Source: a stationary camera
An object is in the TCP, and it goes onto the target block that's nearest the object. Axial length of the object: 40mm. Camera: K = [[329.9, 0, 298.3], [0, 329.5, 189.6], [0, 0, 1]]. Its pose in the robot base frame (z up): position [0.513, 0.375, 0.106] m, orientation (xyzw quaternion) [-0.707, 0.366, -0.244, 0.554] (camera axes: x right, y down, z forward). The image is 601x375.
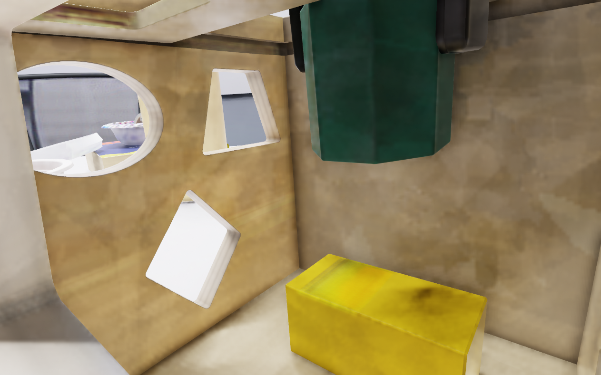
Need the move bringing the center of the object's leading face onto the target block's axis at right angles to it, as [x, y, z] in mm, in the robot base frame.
[-1.5, -1.6, 0.0]
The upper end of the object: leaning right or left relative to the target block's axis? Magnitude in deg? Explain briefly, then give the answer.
Lower end at (377, 146)
30 mm back along its center line: (373, 37)
If it were straight, that would be at (377, 38)
The difference has a component of 4.4 px left
At about 3.78 px/mm, that's 4.4 / 3.78 = 1.2 mm
Its upper end leans asin(1.2 / 30) = 2° that way, so its lower end points right
Answer: Left, 2°
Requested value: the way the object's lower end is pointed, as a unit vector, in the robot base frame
[0.08, 0.00, -1.00]
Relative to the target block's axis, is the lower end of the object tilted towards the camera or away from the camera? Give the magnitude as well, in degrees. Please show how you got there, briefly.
If it were straight, the object would be seen about 81° from end-on
It's seen about 77° from end-on
Its upper end leans 81 - 77 = 4° towards the camera, so its lower end points away from the camera
Answer: Away, 4°
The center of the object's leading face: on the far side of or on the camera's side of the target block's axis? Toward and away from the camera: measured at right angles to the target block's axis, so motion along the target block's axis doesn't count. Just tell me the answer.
Far side
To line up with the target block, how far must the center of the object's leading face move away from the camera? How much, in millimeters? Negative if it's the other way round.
-2.1
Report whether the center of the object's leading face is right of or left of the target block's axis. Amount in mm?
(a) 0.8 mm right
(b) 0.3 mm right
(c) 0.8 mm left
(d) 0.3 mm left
c
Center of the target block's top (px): (379, 290)
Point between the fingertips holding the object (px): (382, 65)
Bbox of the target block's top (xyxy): [283, 252, 488, 354]
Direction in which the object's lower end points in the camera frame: [0.12, 0.94, 0.33]
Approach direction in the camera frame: [0.06, 0.96, 0.27]
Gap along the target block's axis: 47.5 mm
